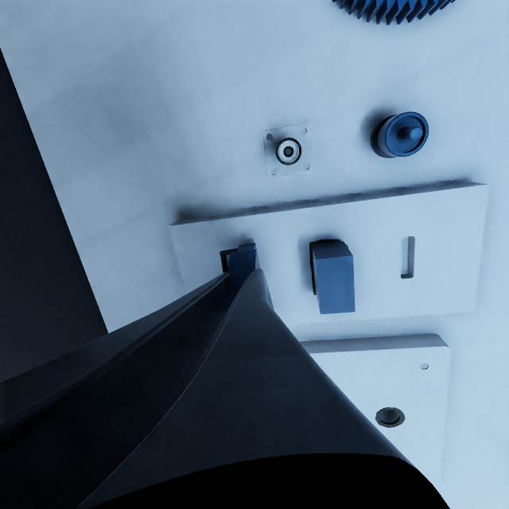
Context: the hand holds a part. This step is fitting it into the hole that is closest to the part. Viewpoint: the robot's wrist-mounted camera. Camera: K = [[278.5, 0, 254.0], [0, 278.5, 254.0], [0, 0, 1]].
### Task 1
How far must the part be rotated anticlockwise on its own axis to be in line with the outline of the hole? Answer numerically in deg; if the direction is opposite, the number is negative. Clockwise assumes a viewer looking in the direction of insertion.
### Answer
-1
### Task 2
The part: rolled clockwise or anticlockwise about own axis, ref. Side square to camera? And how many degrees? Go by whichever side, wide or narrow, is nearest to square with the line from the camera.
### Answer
22 degrees anticlockwise
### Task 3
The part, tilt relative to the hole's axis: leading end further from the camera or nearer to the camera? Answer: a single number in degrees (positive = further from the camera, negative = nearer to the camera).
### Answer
-4
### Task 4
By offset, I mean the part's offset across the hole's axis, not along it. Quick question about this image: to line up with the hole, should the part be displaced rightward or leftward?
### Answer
It should be displaced leftward.
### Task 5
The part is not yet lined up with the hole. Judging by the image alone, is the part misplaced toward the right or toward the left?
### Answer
Toward the right
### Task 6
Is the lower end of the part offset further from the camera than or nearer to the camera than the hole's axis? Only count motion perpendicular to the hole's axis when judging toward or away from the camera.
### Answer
nearer
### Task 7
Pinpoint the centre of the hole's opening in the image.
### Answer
(238, 275)
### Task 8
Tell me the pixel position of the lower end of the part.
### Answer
(251, 265)
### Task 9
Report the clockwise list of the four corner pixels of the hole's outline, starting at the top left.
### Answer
(225, 254), (243, 252), (250, 295), (233, 297)
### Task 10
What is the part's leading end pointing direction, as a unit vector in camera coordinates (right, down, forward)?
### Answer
[0.09, -0.41, 0.91]
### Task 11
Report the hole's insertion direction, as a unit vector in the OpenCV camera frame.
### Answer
[0.11, -0.34, 0.93]
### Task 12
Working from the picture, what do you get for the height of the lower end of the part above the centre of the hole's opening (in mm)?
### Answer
3
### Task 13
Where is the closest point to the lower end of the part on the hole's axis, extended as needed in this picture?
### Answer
(236, 279)
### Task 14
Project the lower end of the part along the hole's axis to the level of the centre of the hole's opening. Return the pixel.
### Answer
(252, 261)
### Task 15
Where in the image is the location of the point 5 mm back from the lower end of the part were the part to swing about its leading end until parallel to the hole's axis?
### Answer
(250, 270)
